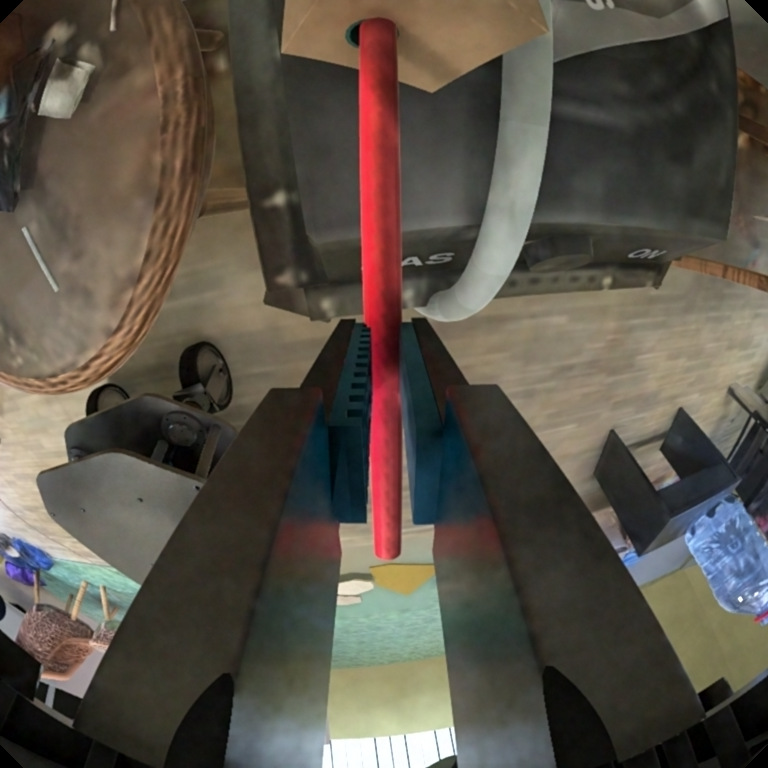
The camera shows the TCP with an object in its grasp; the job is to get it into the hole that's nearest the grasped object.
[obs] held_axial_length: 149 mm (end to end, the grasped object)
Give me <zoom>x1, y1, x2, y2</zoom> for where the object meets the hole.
<zoom>320, 0, 460, 140</zoom>
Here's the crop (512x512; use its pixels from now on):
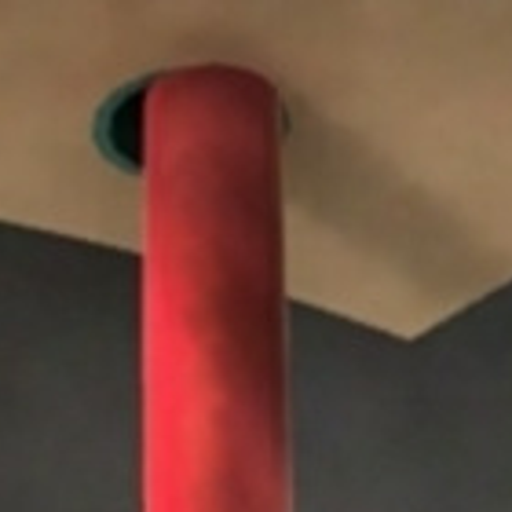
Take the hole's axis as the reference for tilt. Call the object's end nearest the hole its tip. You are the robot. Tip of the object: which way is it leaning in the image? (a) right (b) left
a
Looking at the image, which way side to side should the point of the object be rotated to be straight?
Left
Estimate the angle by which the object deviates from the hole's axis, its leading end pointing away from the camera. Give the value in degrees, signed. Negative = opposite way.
-1.2
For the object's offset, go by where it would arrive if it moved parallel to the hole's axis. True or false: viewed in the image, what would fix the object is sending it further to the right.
False
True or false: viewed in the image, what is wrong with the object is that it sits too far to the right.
True
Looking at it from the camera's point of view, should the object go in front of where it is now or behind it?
behind
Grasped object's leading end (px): [213, 103]
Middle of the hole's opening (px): [190, 128]
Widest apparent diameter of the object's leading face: 136 px
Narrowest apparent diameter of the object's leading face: 77 px
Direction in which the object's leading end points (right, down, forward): [-0.02, -0.97, -0.24]
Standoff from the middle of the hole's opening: 0.5 mm
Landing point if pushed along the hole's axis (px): [212, 98]
